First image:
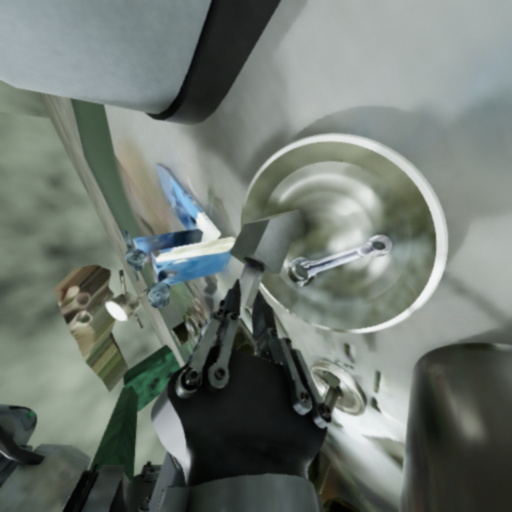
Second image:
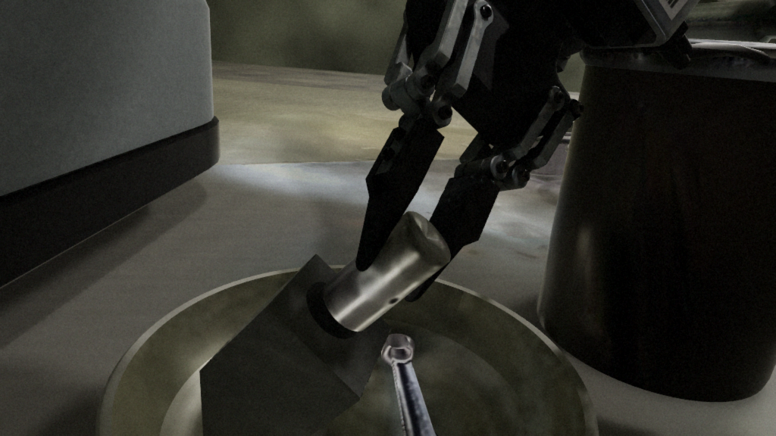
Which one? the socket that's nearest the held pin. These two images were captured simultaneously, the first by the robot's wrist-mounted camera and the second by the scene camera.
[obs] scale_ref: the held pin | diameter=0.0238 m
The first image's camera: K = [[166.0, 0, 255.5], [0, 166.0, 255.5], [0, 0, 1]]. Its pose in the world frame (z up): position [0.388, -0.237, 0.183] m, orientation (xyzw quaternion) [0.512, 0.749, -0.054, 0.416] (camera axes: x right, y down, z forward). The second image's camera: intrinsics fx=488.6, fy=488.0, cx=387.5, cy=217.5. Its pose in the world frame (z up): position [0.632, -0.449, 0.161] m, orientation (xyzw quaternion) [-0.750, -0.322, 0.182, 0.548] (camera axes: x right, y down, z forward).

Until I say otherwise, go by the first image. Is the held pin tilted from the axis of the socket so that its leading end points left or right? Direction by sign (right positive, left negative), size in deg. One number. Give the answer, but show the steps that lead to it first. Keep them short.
Leading end at [255, 266]
30 mm back along its center line: [246, 290]
If it were straight, that would be at [244, 289]
The difference has a component of 1.9 px right
At about 0.91 px/mm, that's 1.9 / 0.91 = 2.1 mm
Its rear end leans asin(2.1 / 30) = 4° that way, so its leading end points left
Answer: -4
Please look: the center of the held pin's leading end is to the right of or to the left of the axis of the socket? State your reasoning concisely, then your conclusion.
Leading end at [255, 266], socket at [253, 262]
Gap along the axis ≈ 2.9 mm
Pushed straight in, it lands at [256, 263]
Its miss has a component of 2.8 px right
Scale that way ≈ 0.85 px/mm
Offset = 2.8 / 0.85 = 3.3 mm
Answer: Right
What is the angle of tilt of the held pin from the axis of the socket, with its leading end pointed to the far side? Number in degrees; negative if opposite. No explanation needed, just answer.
3
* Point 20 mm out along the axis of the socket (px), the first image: [246, 278]
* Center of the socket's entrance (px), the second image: [333, 309]
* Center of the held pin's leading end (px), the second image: [344, 306]
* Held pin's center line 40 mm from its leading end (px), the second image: [416, 246]
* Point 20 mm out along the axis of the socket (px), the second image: [366, 281]
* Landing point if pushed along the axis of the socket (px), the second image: [339, 310]
